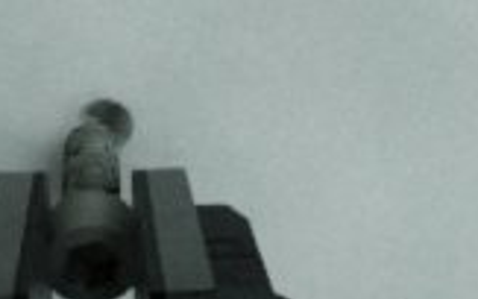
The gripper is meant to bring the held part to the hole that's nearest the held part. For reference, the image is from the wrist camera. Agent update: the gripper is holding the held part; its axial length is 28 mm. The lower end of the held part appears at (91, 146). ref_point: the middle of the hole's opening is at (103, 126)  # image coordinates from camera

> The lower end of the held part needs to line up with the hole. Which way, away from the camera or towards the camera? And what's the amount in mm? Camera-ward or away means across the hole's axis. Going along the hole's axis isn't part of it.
Towards, 1.8 mm

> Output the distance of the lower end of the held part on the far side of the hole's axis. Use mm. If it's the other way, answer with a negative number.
1.8

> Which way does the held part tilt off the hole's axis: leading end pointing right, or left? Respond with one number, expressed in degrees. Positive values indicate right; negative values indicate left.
0

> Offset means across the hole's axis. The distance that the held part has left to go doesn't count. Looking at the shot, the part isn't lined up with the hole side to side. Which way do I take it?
Right

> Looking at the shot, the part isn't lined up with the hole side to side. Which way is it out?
Left
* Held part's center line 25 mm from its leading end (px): (91, 252)
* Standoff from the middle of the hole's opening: 2.6 mm
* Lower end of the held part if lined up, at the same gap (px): (103, 136)
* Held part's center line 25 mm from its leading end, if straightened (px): (91, 255)
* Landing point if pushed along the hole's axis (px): (91, 137)
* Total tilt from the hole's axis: 1°
